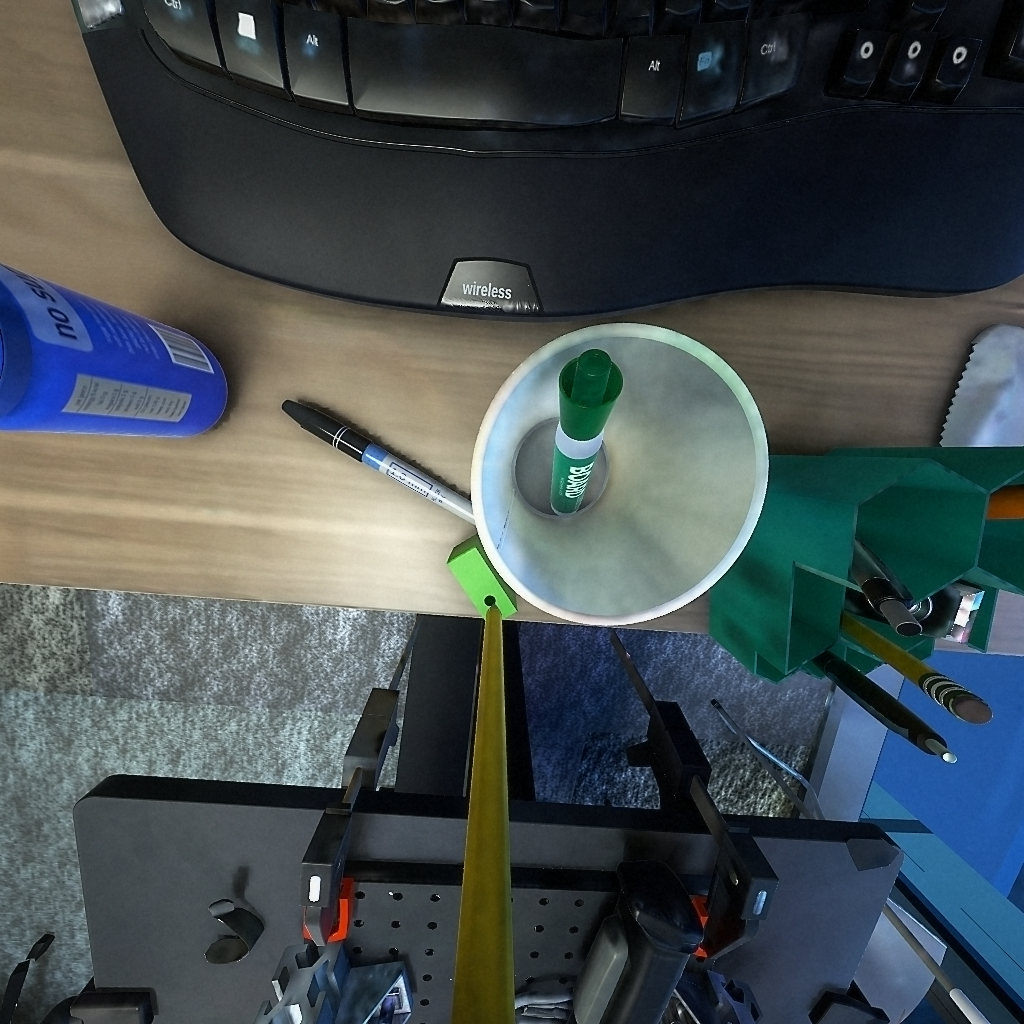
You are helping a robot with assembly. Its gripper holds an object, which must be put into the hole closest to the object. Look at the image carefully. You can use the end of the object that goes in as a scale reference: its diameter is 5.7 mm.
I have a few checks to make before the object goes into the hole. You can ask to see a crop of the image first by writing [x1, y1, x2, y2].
[450, 550, 550, 650]
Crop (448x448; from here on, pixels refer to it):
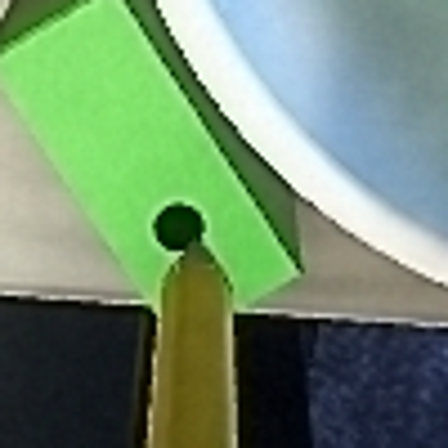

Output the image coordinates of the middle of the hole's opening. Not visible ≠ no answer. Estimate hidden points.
(179, 227)

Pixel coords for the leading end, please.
(197, 236)

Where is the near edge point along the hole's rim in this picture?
(180, 203)

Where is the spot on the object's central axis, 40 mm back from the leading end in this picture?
(193, 399)

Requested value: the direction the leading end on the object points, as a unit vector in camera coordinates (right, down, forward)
[-0.04, -0.09, 0.99]

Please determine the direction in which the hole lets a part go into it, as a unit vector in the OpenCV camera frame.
[-0.04, -0.18, 0.98]

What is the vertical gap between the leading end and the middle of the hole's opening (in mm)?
14.2 mm

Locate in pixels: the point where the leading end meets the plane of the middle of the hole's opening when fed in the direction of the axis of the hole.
(199, 185)

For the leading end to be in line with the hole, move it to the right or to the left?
Left

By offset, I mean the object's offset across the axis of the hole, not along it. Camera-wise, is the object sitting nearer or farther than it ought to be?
nearer

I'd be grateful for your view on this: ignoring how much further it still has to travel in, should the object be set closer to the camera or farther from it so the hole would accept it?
farther

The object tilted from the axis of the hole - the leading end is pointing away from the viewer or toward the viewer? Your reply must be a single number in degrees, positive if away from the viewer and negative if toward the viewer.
5

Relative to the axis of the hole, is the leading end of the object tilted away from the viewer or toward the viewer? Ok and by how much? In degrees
Away, 5 degrees

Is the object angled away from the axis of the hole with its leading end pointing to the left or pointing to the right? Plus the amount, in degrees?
0 degrees
